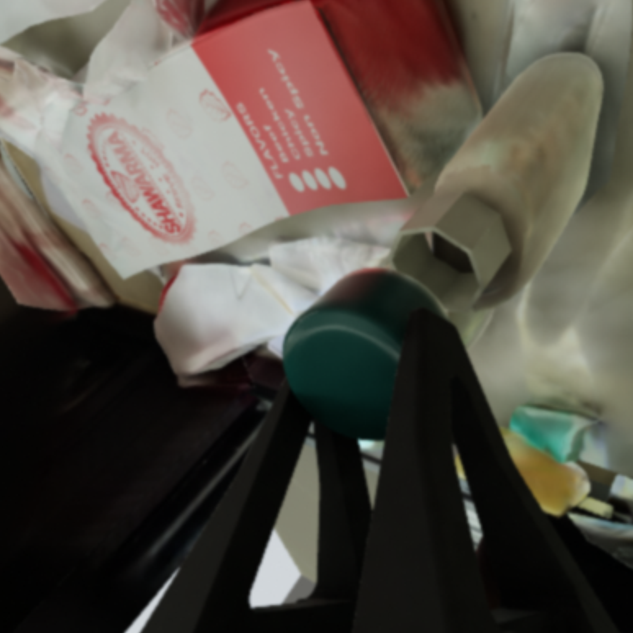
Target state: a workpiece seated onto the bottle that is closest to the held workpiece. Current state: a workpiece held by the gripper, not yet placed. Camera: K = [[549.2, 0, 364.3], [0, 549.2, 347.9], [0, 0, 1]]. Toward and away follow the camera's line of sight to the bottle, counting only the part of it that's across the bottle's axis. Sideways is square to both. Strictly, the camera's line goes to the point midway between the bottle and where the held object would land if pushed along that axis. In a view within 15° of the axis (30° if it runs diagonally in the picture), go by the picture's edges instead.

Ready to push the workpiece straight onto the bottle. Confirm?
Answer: No. Swing the workpiece's back end 17° away from the camera, pivoting on its leading end. Then push it straight on.

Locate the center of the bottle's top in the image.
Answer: (433, 272)

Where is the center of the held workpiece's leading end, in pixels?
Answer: (386, 333)

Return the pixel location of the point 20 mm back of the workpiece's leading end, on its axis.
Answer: (352, 376)

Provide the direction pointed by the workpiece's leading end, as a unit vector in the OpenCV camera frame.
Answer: [0.41, -0.50, 0.76]

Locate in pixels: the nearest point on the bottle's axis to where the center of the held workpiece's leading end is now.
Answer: (385, 332)

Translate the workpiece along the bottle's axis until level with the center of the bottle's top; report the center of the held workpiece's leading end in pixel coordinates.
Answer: (434, 273)
